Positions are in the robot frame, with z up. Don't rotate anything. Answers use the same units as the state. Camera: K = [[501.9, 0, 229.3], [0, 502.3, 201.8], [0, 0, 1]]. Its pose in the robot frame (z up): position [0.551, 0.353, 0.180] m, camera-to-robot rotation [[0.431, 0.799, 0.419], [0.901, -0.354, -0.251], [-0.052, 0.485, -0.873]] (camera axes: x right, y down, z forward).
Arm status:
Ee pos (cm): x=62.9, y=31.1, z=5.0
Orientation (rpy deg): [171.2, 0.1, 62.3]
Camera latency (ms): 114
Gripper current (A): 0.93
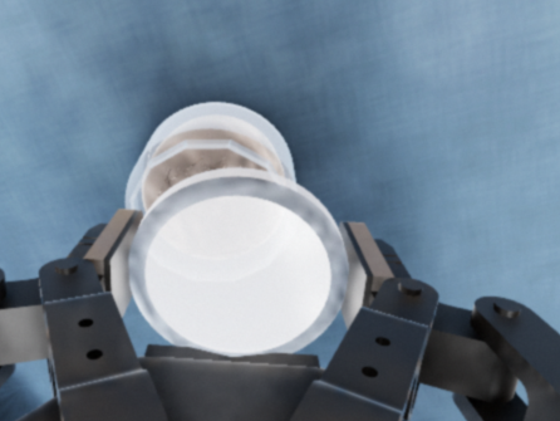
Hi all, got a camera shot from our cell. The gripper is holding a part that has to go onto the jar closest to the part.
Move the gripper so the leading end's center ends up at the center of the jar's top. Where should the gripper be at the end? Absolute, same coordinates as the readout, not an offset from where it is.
x=62.4, y=30.2, z=2.4
